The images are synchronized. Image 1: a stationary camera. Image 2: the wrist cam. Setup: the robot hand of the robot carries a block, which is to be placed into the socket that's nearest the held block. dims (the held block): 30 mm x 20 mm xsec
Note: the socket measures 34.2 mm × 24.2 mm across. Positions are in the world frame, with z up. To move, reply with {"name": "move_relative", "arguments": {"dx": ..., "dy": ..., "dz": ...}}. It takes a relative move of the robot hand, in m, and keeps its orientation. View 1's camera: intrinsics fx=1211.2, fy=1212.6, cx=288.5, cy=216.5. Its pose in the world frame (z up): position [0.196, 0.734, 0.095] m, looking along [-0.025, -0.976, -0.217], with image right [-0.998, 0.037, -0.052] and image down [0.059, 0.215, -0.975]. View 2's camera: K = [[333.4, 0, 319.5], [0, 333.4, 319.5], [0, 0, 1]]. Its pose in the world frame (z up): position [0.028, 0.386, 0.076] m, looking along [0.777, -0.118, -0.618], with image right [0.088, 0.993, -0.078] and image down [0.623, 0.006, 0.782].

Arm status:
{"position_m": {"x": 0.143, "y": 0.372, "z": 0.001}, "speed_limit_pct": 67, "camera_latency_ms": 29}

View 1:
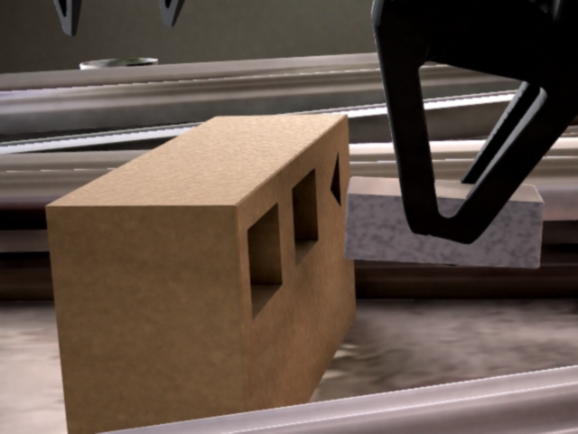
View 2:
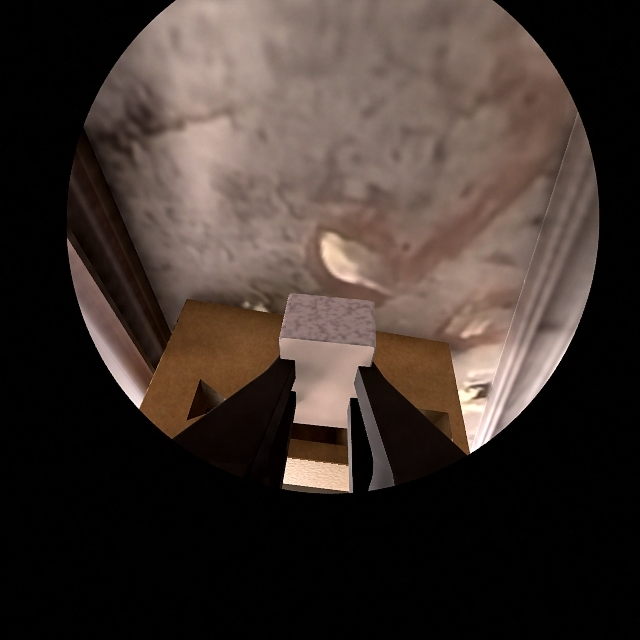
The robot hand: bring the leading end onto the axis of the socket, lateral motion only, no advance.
{"name": "move_relative", "arguments": {"dx": 0.000, "dy": 0.000, "dz": 0.000}}
